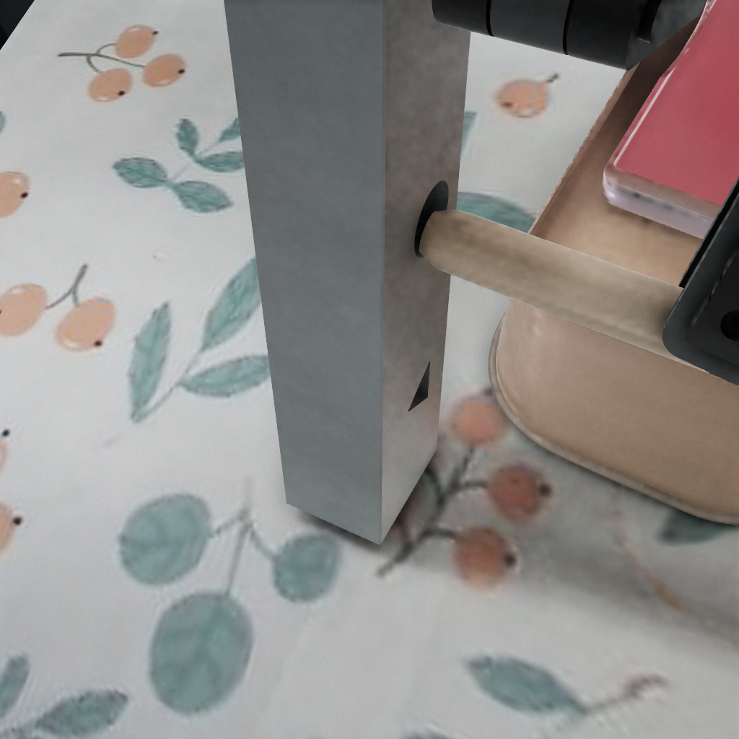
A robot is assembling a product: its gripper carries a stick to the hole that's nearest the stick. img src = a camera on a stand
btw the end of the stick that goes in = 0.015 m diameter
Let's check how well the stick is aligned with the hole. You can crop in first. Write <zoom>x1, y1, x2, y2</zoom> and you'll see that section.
<zoom>330, 0, 690, 360</zoom>
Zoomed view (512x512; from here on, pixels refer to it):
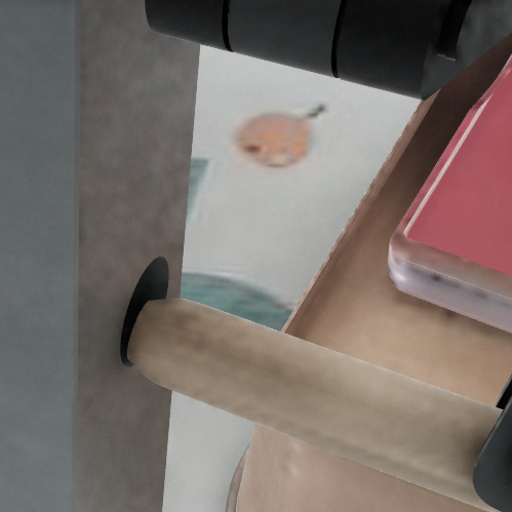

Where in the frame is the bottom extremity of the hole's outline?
(127, 367)

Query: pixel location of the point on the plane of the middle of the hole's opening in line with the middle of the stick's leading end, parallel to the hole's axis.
(133, 327)

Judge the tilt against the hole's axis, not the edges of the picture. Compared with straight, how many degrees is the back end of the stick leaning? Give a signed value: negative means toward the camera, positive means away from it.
+5°

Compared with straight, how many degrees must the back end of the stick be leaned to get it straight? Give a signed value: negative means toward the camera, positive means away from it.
-5°

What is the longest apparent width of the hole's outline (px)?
116

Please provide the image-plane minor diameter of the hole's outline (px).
35

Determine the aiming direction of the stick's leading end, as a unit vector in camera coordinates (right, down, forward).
[-0.90, -0.37, 0.23]

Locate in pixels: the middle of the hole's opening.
(145, 312)

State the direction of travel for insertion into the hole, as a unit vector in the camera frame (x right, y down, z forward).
[-0.89, -0.34, 0.31]

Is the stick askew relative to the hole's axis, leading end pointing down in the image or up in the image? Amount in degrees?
2° up

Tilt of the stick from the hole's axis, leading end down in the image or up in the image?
up

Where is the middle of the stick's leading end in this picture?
(139, 330)

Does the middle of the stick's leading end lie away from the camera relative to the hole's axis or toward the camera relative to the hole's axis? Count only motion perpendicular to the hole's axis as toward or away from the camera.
toward

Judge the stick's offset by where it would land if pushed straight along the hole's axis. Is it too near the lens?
Yes

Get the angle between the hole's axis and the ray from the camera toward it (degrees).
72
